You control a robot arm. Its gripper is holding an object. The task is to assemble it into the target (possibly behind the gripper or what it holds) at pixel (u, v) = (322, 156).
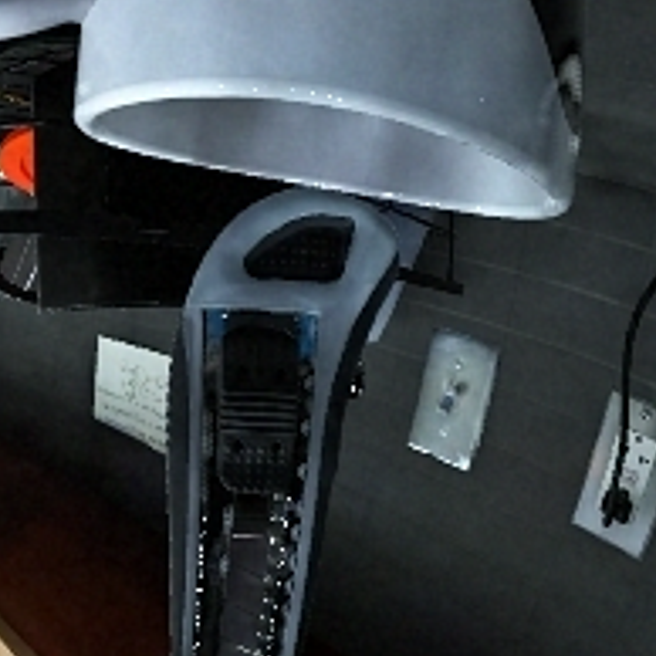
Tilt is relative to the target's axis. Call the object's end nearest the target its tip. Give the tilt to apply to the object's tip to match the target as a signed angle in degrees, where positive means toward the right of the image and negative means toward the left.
+5°
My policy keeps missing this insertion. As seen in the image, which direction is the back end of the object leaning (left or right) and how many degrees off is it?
Right, 5 degrees
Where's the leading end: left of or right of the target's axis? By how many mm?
Left, 0.4 mm
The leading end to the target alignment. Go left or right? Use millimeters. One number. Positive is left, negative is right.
-0.4
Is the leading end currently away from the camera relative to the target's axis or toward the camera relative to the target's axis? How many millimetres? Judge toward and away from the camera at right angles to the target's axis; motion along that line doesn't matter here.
Hard to tell from this view: probably between 5.0 mm away and 21.0 mm away. I'd look again from closer, or from another side.
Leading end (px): (317, 189)
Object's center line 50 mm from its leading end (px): (304, 430)
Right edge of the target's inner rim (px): (537, 209)
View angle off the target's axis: 80°
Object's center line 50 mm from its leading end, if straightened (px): (283, 425)
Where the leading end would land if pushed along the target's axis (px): (319, 165)
